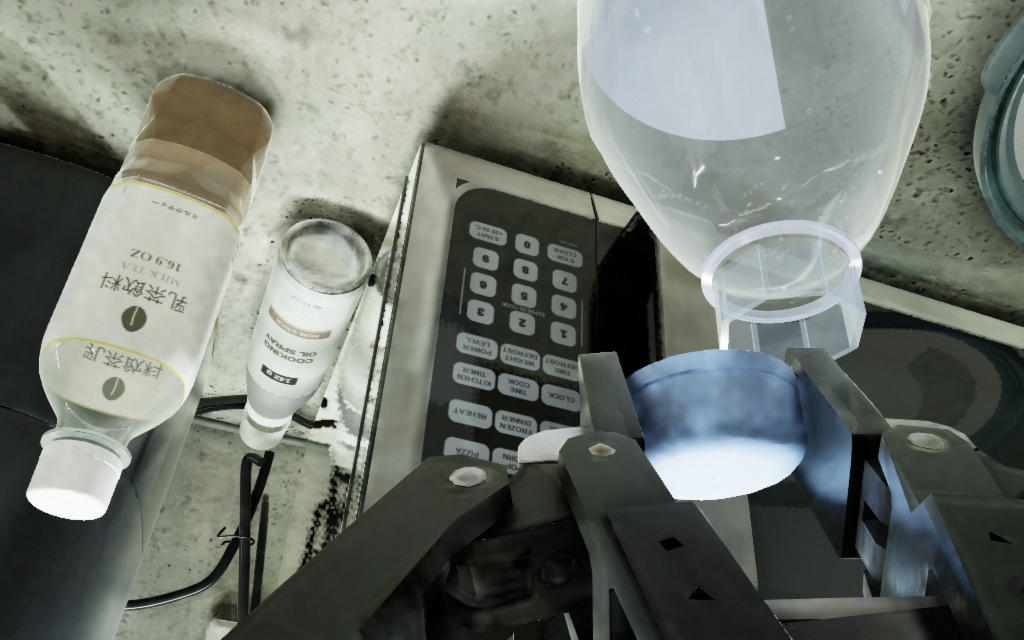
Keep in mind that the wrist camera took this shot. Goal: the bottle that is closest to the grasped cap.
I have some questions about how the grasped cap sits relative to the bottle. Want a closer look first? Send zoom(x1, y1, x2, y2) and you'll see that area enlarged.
zoom(450, 80, 1010, 640)
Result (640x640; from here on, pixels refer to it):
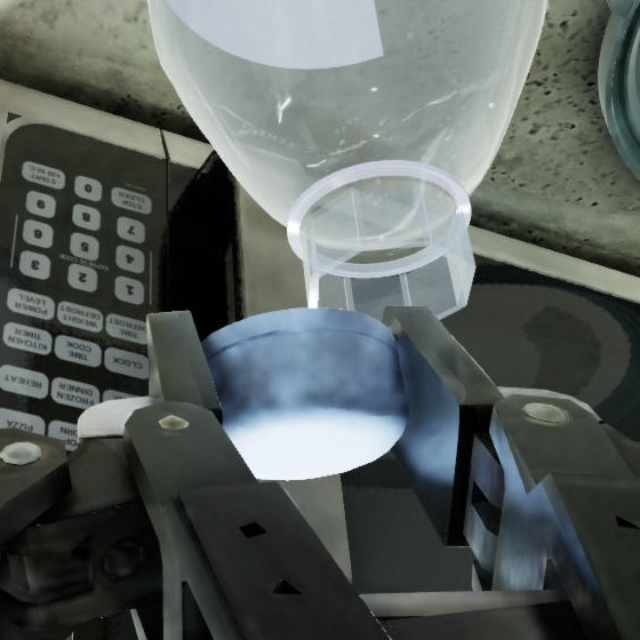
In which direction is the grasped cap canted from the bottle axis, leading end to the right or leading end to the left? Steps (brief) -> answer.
Leading end at (289,356)
10 mm back along its center line: (298,413)
If it were straight, that would be at (294,411)
The difference has a component of 3.5 px to the right
At about 6.64 px/mm, that's 3.5 / 6.64 = 0.5 mm
Its rear end leans asin(0.5 / 10) = 3° that way, so its leading end points to the left
Final answer: Left
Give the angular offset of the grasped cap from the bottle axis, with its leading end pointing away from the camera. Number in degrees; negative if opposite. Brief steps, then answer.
If it were straight, the grasped cap would be seen about 58° from end-on
It's seen about 63° from end-on
Its rear end leans 63 - 58 = 5° further from the camera, so its leading end points nearer to the camera
Final answer: -5
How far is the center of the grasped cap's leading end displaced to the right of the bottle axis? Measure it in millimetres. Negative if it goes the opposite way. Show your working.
Leading end at (289,356), bottle at (389,292)
Gap along the axis ≈ 10.8 mm
Pushed straight on, it lands at (285,300)
Its miss has a component of 104.7 px to the left
Scale that way ≈ 6.31 px/mm
Offset = 104.7 / 6.31 = 16.6 mm
Final answer: -16.6
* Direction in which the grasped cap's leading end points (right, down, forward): [-0.02, -0.85, 0.53]
